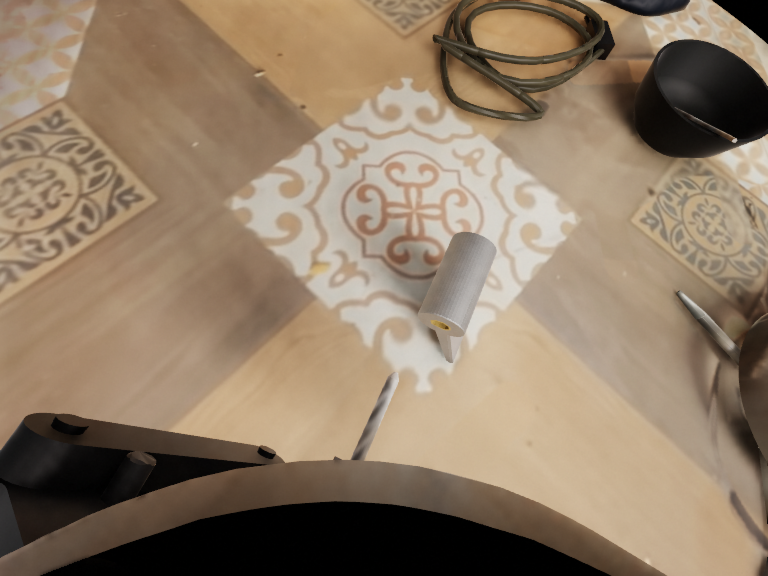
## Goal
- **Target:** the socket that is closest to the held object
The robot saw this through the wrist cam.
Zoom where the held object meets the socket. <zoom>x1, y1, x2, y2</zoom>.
<zoom>310, 270, 490, 450</zoom>
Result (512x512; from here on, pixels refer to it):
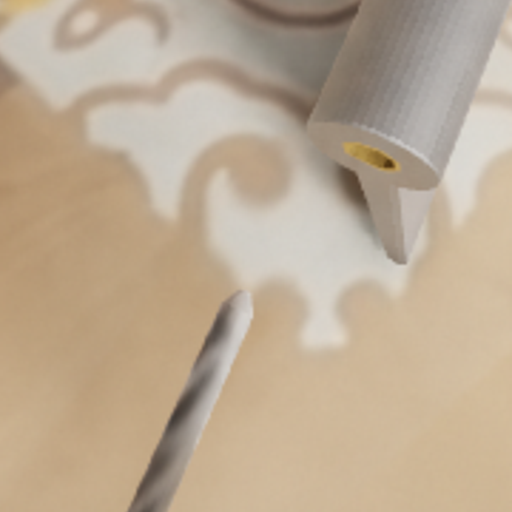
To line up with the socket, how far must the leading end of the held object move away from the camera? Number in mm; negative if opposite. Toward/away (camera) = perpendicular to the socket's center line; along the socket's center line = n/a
2.3
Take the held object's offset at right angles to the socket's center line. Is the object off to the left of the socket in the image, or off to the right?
It's off to the left.
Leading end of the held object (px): (245, 291)
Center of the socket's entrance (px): (371, 157)
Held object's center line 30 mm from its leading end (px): (160, 483)
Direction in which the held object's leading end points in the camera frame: [0.42, -0.86, 0.28]
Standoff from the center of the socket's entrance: 28.8 mm
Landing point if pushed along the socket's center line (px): (317, 129)
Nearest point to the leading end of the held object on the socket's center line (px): (302, 320)
